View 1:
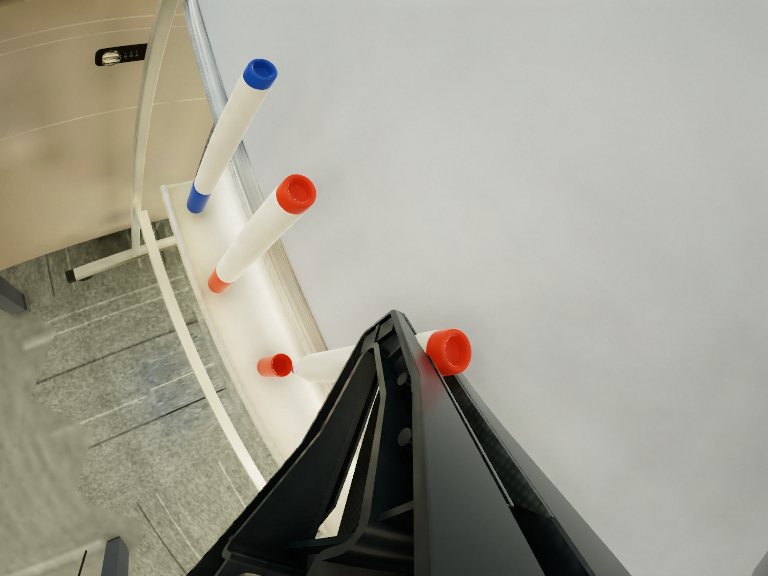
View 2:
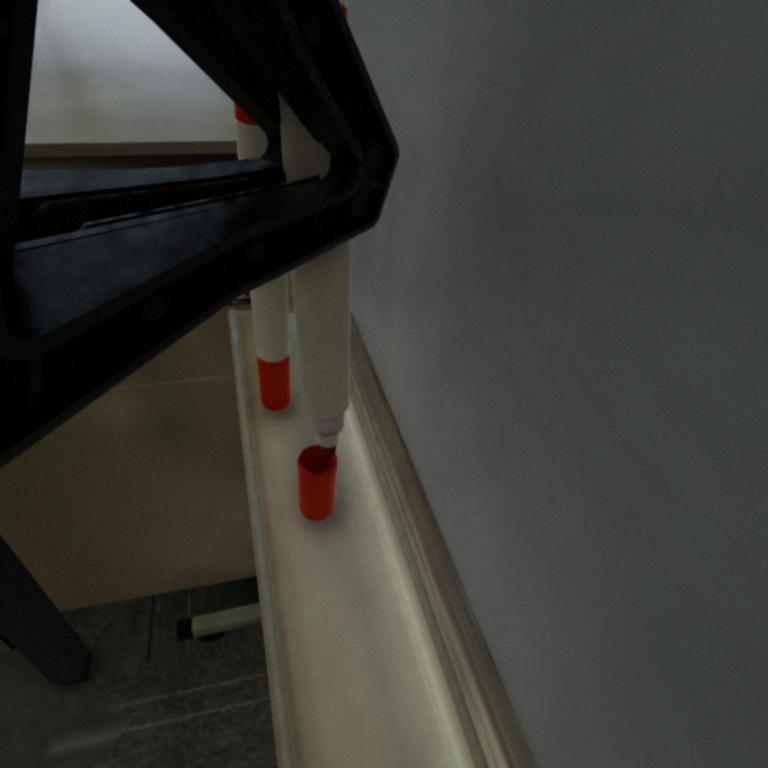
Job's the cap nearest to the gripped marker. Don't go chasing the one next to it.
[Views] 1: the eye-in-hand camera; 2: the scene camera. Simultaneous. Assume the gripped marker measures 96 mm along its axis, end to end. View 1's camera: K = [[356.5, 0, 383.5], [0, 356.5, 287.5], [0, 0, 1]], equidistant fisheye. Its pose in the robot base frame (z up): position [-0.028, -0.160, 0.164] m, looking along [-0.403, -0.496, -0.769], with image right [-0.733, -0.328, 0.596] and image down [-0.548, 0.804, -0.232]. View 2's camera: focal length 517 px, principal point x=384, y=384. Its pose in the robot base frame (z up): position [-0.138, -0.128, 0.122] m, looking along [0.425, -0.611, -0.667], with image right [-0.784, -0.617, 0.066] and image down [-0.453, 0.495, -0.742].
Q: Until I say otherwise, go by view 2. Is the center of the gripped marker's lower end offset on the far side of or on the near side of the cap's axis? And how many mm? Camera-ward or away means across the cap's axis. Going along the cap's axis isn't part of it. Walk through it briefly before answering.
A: View 2: leading end at x=328, y=459, cap at x=317, y=459
View 1: leading end at x=292, y=369, cap at x=281, y=365
Let g be the gap along the axis, d the offset away from view 2's camera, and s the offset to the right in view 2
s ≈ 3.0 mm
In view 2 it looks 0.0 mm out along the axis: 0.64 g + 0.77 d - 0.01 s = 0.0
In view 1 it looks 2.6 mm across the axis (down is positive): -0.99 d - 0.16 s = 2.6
Solving: g = 3.8 mm, d = -3.1 mm
Final answer: 3.1 mm to the near side
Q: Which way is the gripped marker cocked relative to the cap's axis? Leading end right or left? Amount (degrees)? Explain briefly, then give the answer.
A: Leading end at x=328, y=459
50 mm back along its center line: x=322, y=293
If it were straight, that would be at x=327, y=294
The difference has a component of 5.5 px left
At about 5.15 px/mm, that's 5.5 / 5.15 = 1.1 mm
Its tail end leans asin(1.1 / 50) = 1° that way, so its leading end points right
Final answer: 1° right
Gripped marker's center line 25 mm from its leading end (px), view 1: x=316, y=367
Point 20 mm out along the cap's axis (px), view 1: x=299, y=362
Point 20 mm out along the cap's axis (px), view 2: x=315, y=406
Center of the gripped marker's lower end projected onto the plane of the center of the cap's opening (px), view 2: x=328, y=468
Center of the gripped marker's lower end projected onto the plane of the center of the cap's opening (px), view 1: x=289, y=370
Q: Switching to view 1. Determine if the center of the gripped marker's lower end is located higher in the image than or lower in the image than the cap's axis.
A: Lower
